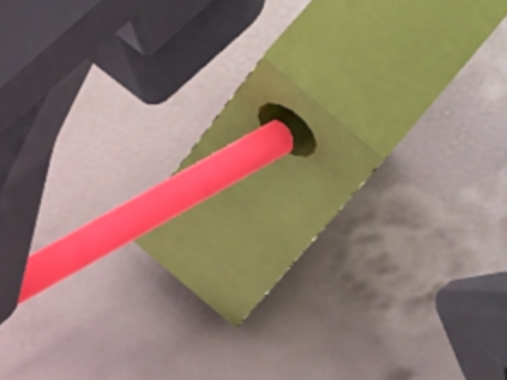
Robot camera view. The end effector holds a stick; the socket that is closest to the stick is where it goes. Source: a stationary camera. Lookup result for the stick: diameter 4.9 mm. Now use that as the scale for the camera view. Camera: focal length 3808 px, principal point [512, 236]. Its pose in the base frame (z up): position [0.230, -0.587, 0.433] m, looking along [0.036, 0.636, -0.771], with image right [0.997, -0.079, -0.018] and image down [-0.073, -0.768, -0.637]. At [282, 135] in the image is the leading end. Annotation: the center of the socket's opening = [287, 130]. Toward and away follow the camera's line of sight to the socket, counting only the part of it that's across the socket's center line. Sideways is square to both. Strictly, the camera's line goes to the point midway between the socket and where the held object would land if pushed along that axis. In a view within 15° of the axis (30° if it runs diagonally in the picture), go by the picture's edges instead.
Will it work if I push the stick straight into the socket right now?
Not yet. Tilt the stick's back end 16° right and 4° to the far side, pivoting on its leading end. Then slide it straight in.
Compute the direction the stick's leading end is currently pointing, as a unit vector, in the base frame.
[0.74, 0.64, -0.19]
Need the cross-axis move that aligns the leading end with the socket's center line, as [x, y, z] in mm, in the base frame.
[-0.2, 0.2, -0.4]
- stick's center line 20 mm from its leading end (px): [172, 196]
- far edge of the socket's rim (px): [274, 143]
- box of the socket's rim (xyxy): [258, 103, 316, 156]
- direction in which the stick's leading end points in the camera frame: [0.69, -0.42, 0.58]
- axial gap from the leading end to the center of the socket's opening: 0.001 m
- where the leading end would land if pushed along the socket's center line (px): [288, 129]
